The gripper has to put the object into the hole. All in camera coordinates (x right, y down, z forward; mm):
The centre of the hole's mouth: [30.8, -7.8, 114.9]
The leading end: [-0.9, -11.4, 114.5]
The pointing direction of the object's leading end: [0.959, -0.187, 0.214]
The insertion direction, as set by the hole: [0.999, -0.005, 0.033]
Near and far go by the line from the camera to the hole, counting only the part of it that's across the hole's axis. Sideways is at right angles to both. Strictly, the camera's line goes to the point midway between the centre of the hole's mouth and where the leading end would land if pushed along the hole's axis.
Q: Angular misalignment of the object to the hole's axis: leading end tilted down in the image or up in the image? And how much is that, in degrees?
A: Up, 10°
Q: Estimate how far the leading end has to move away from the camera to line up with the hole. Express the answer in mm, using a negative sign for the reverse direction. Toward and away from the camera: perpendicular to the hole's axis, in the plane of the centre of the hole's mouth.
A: -0.9
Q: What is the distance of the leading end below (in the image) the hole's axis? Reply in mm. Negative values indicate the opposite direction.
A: -3.7
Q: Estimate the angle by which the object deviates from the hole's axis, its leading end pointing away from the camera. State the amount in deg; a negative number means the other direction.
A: 12
